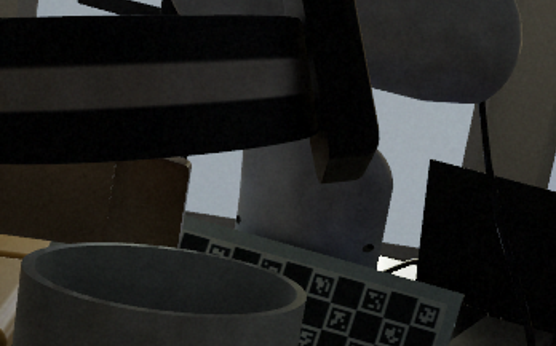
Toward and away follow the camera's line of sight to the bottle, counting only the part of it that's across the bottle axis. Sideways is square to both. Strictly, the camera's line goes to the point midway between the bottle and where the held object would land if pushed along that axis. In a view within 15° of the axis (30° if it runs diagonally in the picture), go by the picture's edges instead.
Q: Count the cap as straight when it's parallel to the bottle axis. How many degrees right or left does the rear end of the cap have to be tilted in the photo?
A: 17° right.

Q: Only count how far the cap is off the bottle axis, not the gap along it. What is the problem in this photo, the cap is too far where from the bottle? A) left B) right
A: A

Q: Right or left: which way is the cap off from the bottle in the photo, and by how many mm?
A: Left, 4.3 mm

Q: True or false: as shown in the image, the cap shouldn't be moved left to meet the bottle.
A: True

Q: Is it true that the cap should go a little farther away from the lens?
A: No
